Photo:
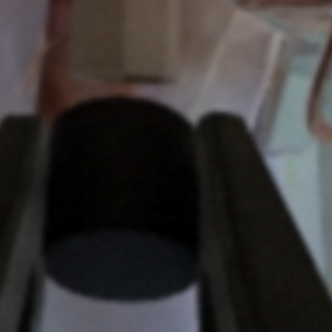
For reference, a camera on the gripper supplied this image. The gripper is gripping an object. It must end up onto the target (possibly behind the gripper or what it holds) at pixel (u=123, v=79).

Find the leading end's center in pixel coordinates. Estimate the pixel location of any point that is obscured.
(122, 135)
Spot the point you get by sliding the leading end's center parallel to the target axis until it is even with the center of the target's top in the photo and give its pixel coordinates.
(124, 77)
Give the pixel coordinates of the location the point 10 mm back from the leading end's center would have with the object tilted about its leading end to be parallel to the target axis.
(119, 223)
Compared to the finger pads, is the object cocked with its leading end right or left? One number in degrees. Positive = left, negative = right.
0.2
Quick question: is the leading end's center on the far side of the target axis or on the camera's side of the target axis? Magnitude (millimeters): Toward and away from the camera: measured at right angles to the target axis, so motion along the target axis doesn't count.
Hard to tell from this view: probably between 12.0 mm to the camera's side and 5.0 mm to the far side. I'd look again from closer, or from another side.
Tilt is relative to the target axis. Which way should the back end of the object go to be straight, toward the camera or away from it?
Away from the camera, by 26.7°.
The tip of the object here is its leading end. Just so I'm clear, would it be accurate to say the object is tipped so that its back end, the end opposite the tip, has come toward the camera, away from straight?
Yes
